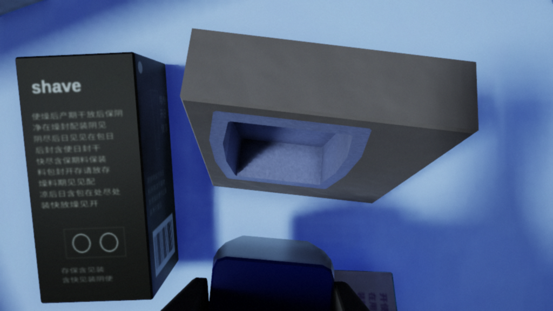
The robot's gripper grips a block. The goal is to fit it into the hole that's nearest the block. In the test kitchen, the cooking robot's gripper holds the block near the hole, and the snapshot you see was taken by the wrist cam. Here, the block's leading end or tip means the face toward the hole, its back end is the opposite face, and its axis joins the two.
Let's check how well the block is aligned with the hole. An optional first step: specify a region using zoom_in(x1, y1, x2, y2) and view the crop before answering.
zoom_in(130, 21, 420, 311)
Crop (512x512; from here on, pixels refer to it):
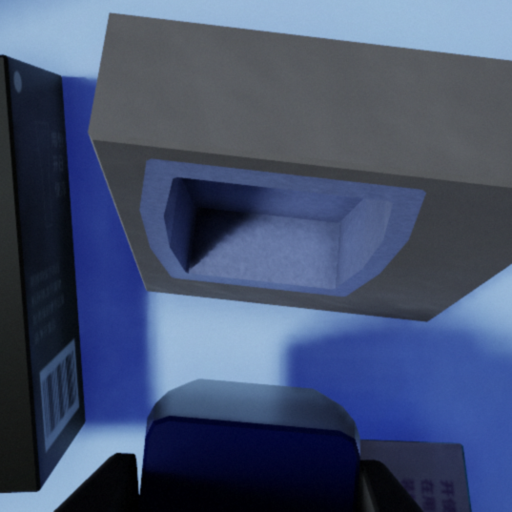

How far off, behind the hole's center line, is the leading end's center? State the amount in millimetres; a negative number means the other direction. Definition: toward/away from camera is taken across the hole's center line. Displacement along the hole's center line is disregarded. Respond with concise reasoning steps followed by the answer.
Leading end at (255, 399), hole at (269, 244)
Gap along the axis ≈ 26.0 mm
Pushed straight in, it lands at (271, 241)
Its miss has a component of 3.4 px toward the viewer
Scale that way ≈ 1.7 px/mm
Offset = 3.4 / 1.7 = 2.0 mm
=> -2.0

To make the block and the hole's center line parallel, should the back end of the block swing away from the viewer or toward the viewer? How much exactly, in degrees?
Toward, 12 deg

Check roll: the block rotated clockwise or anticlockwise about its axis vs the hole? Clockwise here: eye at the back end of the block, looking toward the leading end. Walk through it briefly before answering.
Across its leading end, its midline runs from (161, 391) to (350, 407)
Matched to the hole, that would run from (160, 391) to (349, 407)
So it's rolled about 2° anticlockwise
=> Anticlockwise

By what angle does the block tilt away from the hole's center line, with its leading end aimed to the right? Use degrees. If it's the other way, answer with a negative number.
-1

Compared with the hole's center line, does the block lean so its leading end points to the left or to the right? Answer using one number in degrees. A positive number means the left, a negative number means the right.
1

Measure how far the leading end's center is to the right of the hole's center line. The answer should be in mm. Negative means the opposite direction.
0.2

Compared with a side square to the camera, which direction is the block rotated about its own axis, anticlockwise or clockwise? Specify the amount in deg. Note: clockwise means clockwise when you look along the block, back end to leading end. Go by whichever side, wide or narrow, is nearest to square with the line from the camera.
0 deg
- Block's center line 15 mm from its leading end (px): (247, 497)
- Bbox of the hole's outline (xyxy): [155, 174, 410, 290]
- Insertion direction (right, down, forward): [0.10, -0.95, 0.29]
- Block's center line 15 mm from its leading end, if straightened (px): (245, 499)
